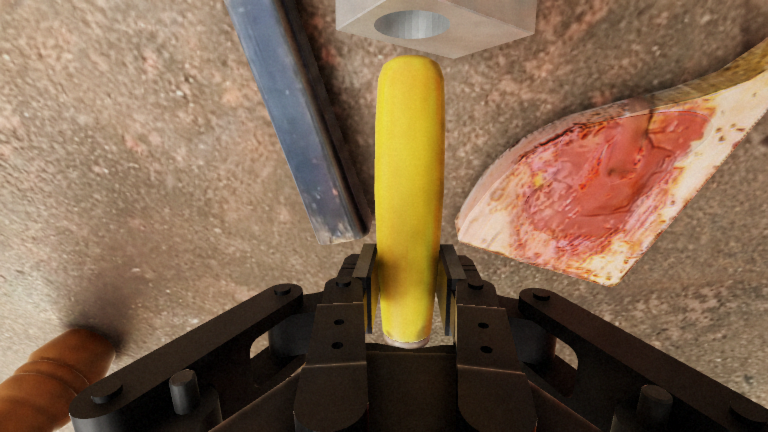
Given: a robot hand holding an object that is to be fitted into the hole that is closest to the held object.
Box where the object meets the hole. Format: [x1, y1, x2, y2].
[240, 0, 630, 390]
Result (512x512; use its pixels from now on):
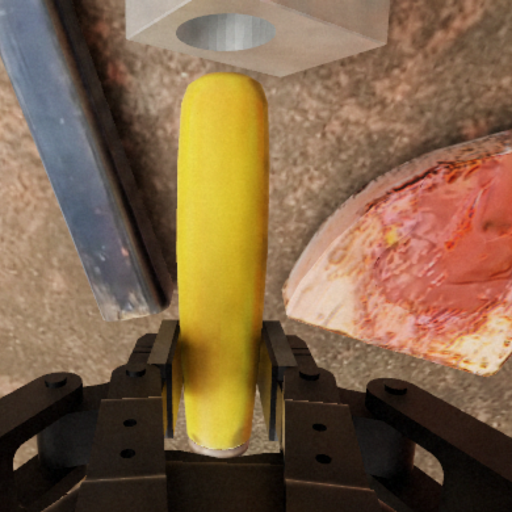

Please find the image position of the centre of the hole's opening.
x=225, y=34

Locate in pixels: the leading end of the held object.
x=224, y=76

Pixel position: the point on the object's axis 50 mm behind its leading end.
x=221, y=250

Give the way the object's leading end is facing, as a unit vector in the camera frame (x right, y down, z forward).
[0.00, -0.98, -0.21]

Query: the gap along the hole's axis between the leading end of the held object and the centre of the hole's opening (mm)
12.0 mm

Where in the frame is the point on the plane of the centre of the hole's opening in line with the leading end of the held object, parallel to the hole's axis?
x=225, y=30

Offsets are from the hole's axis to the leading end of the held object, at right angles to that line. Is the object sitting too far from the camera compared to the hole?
No

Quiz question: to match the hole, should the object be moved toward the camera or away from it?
Away from it

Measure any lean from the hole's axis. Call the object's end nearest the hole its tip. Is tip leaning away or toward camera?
toward

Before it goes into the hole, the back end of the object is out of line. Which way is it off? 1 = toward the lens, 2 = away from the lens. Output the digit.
2
